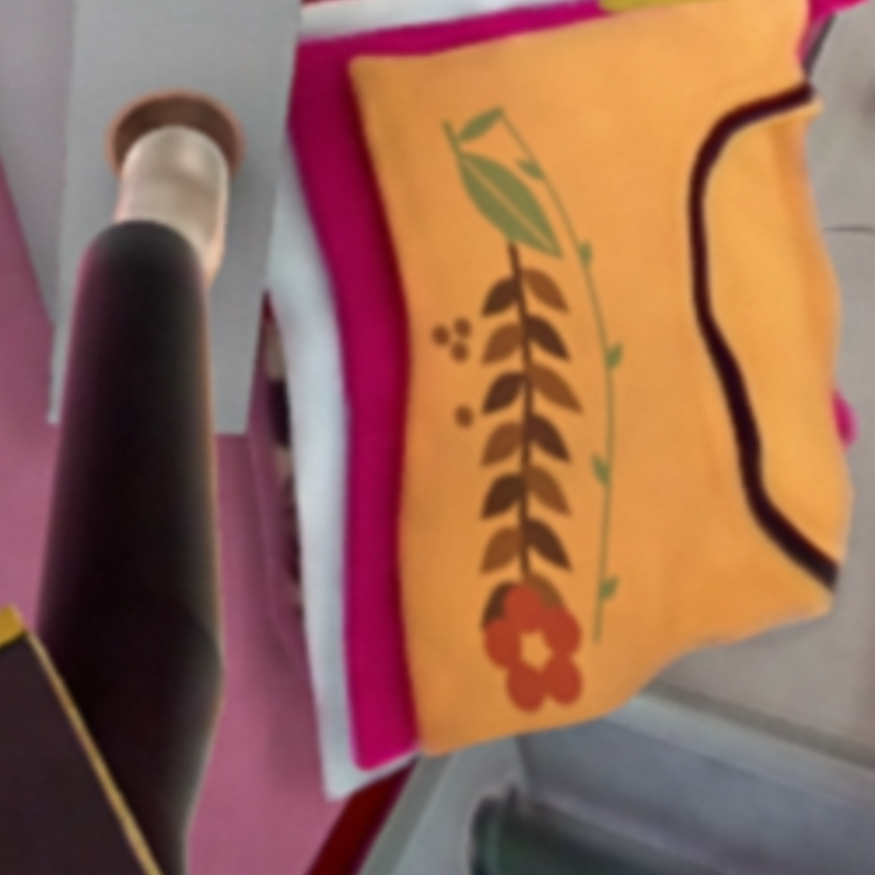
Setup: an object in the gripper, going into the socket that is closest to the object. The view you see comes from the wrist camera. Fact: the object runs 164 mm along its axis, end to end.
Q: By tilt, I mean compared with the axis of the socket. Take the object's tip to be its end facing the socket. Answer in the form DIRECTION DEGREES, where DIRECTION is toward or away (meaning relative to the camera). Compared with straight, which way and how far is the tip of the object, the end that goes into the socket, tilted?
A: away 12
